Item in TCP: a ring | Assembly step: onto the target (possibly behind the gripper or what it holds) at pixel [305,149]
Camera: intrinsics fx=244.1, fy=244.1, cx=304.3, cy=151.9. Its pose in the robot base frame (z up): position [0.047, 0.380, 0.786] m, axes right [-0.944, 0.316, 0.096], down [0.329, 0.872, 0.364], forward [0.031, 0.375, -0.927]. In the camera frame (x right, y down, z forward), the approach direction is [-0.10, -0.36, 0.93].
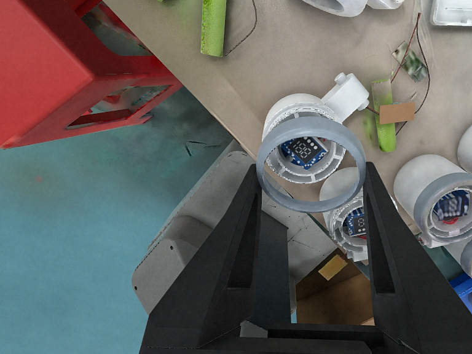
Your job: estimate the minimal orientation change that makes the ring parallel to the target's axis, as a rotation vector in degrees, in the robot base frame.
[9, -12, 0]
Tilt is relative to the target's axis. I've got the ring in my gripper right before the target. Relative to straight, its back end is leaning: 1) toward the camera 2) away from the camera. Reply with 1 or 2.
2
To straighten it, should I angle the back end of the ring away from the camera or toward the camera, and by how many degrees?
Toward the camera, 10 degrees
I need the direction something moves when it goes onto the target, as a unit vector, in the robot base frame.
[0.00, 0.00, -1.00]
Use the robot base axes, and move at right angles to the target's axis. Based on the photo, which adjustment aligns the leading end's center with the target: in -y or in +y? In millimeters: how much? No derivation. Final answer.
-y, 0.8 mm
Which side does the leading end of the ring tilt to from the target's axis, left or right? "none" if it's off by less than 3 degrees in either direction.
Right
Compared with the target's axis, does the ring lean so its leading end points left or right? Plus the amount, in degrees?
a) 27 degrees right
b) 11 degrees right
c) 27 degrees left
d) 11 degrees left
b
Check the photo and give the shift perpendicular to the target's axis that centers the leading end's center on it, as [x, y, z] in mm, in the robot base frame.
[0.3, -0.8, 0.0]
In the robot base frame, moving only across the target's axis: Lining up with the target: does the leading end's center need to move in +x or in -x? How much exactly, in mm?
+x, 0.3 mm
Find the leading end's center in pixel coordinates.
(311, 164)
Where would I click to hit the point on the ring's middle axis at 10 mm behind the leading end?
(310, 176)
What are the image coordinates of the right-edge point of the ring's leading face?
(365, 155)
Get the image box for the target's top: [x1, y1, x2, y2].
[265, 109, 344, 184]
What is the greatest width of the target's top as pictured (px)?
80 px
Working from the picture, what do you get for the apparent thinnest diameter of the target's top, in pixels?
74 px
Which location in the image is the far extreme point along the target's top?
(315, 183)
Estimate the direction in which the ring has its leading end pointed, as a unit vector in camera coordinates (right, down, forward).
[0.05, -0.56, 0.83]
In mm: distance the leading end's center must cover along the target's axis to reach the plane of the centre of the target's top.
23.1 mm
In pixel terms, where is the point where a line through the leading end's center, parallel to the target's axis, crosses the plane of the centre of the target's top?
(306, 150)
